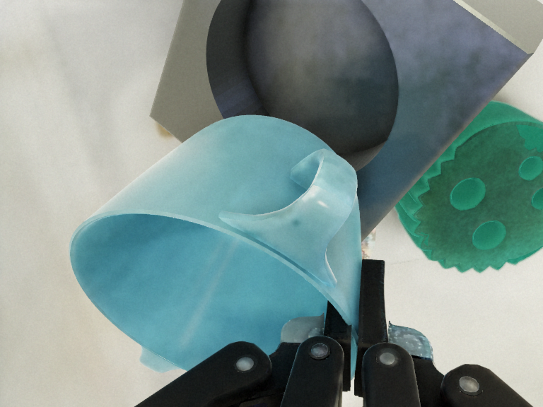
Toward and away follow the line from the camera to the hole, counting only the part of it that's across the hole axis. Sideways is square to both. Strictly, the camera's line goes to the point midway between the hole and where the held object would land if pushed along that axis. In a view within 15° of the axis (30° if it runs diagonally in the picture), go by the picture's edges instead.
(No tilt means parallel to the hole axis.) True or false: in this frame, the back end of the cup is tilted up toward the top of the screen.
False
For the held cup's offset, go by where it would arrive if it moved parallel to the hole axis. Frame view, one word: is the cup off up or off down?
down
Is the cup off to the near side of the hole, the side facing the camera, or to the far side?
far
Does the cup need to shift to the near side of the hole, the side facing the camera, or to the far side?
near
